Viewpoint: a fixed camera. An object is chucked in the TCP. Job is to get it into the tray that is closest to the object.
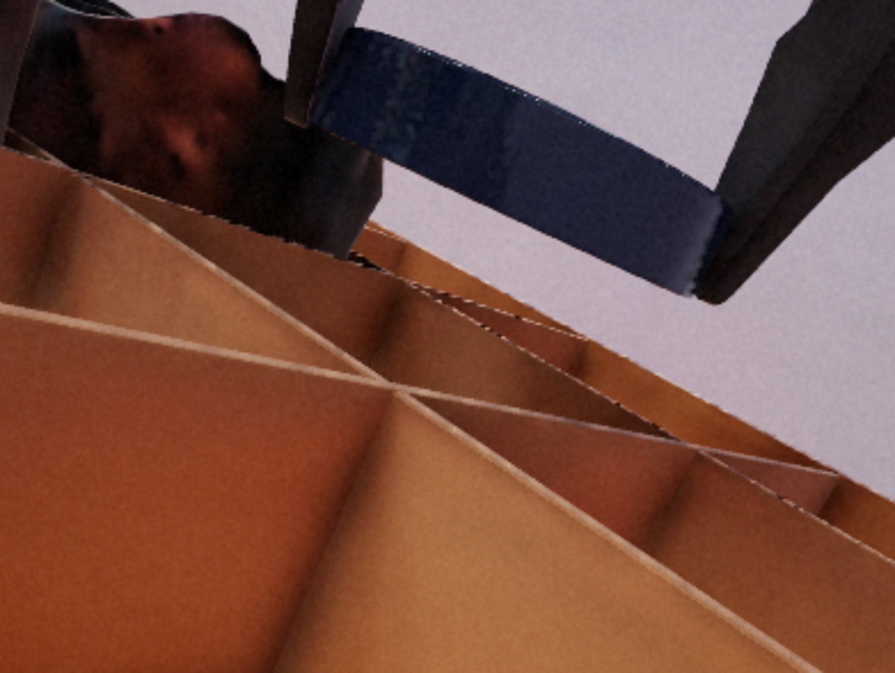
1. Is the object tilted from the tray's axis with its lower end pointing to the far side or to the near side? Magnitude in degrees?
0.3 degrees to the far side
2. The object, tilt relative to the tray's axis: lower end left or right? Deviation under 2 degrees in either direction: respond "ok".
ok
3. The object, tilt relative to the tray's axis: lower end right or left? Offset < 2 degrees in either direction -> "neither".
neither
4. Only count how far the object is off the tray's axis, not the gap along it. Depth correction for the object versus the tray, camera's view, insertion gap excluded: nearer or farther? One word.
farther
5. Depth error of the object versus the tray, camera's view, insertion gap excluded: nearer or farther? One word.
nearer
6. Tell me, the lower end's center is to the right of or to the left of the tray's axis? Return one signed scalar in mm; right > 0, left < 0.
9
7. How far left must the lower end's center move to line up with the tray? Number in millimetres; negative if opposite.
9
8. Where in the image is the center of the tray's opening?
[402, 315]
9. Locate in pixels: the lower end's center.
[503, 212]
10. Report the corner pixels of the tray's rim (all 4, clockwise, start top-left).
[84, 174], [405, 280], [688, 442], [395, 382]
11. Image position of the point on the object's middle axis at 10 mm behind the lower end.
[531, 149]
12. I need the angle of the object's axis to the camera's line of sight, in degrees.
89.5
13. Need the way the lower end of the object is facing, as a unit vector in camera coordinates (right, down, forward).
[-0.40, 0.86, 0.33]
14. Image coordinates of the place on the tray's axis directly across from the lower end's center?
[455, 189]
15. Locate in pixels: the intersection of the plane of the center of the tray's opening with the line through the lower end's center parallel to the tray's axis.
[444, 346]
